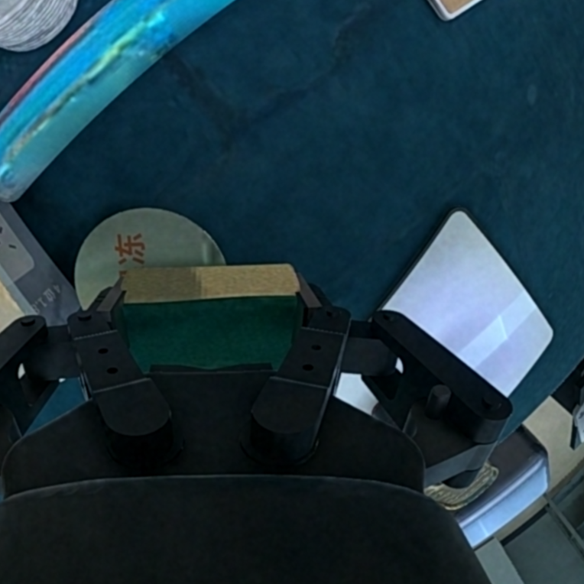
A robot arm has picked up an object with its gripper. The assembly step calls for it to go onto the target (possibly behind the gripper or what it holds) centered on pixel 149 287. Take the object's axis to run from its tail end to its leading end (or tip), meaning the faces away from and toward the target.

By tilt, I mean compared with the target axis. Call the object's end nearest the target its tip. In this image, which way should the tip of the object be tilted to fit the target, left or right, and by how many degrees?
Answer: Right, 4 degrees
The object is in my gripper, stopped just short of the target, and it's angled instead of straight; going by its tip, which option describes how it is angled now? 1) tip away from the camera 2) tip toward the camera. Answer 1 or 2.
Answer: 2
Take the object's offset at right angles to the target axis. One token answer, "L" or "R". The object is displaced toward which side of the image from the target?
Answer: R
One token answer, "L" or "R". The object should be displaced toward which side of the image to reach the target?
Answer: L
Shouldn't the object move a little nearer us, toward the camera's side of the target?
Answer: Yes
